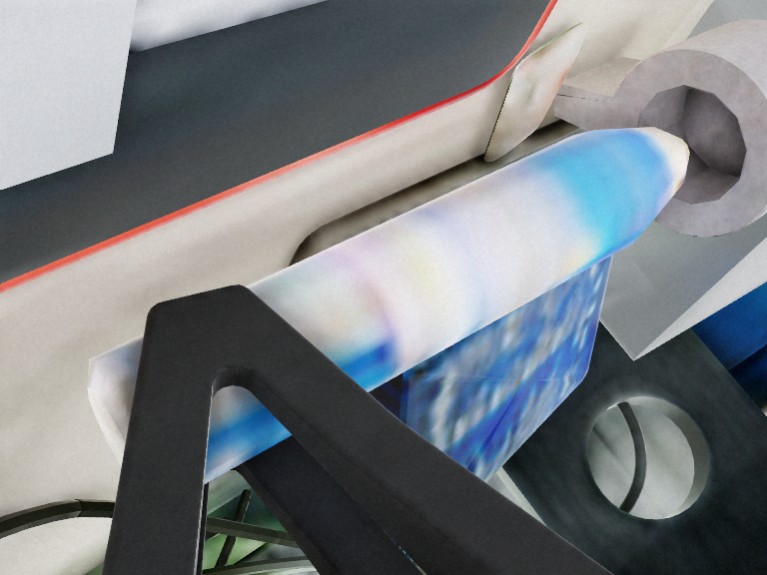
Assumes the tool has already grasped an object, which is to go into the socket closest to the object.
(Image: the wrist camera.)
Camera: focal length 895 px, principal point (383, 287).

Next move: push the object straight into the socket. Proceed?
No. Swing the object's tail end 8° toward the viewer, pivoting on its leading end. Then guide it straight in.
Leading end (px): (677, 150)
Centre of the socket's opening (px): (687, 146)
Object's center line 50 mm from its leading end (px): (497, 243)
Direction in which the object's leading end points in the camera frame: [0.80, -0.40, 0.44]
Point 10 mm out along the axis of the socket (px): (660, 160)
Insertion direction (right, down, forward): [0.73, -0.38, 0.56]
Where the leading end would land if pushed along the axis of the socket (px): (686, 145)
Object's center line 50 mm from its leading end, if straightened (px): (520, 235)
